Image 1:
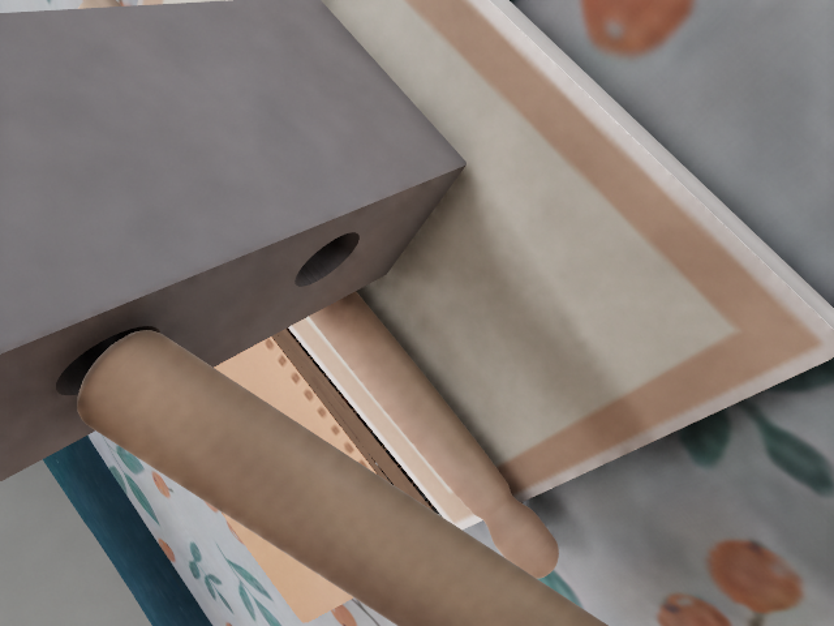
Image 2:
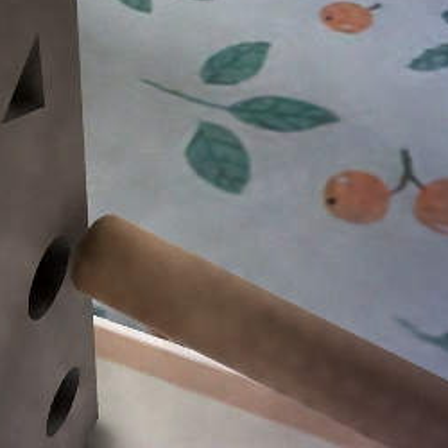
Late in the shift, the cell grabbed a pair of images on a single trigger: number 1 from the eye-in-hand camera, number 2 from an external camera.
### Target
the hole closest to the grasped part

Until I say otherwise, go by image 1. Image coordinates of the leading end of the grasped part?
(102, 362)
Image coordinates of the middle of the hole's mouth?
(111, 361)
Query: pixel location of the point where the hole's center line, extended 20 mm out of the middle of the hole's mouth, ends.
(181, 457)
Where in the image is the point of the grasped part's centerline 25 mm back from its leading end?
(241, 453)
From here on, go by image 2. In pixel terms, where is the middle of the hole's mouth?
(49, 277)
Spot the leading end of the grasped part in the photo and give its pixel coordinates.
(78, 243)
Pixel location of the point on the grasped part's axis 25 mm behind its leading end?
(195, 302)
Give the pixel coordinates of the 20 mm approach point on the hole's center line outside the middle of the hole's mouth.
(145, 314)
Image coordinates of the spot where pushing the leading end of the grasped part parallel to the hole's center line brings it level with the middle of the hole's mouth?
(65, 239)
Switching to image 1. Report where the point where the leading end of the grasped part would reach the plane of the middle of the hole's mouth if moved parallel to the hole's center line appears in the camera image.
(92, 349)
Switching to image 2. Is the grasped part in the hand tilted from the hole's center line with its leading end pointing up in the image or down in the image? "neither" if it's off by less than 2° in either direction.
Up
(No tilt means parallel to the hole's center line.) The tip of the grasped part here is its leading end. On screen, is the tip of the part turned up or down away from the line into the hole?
up
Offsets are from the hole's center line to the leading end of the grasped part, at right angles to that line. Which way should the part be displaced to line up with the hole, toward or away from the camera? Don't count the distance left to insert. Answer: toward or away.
toward
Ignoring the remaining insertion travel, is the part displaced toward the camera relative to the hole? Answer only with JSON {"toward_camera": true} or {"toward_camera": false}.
{"toward_camera": false}
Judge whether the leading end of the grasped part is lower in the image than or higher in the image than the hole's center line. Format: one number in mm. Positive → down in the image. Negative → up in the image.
-8.1
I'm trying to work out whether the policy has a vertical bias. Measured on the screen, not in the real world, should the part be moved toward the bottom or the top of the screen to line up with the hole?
Bottom
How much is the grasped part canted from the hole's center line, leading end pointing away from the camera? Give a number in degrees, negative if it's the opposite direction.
-18
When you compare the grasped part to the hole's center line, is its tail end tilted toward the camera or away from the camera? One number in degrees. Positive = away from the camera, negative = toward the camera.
18
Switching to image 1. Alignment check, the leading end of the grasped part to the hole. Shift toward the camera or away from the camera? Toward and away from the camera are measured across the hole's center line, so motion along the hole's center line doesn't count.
Away
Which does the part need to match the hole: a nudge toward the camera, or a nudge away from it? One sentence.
It needs a nudge away from the camera.
